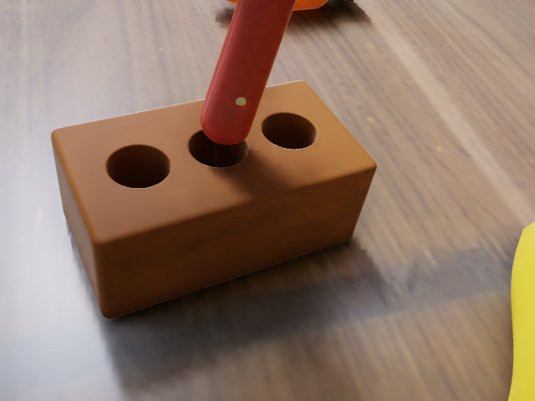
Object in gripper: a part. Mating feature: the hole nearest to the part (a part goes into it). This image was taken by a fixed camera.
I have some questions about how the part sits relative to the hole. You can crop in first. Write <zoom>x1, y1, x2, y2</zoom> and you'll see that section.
<zoom>120, 0, 400, 280</zoom>
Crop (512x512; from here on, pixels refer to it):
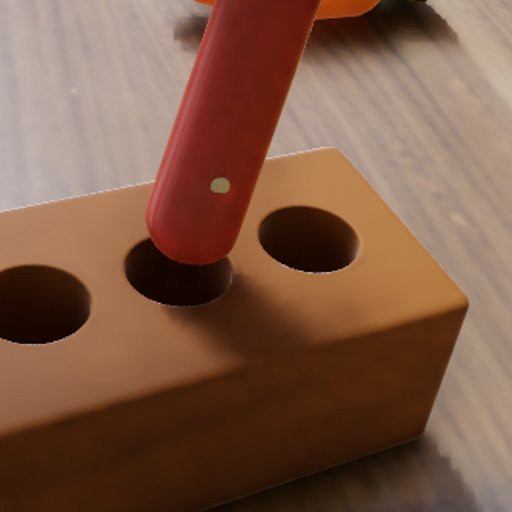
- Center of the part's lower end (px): (182, 251)
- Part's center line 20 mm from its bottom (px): (217, 159)
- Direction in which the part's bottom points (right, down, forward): [-0.35, 0.72, 0.60]
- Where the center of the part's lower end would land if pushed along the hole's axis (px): (180, 270)
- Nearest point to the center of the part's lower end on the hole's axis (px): (180, 249)
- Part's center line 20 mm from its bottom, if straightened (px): (189, 161)
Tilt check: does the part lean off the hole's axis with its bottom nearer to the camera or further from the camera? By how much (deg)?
7 deg nearer
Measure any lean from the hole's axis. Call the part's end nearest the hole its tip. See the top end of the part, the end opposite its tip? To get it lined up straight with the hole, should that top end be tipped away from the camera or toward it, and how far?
Toward the camera, 7 degrees.
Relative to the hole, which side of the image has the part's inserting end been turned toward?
Left
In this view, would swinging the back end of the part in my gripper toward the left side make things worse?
No
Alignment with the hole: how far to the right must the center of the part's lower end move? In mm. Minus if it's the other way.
-0.2
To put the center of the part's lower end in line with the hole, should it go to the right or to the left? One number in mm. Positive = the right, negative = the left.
-0.2
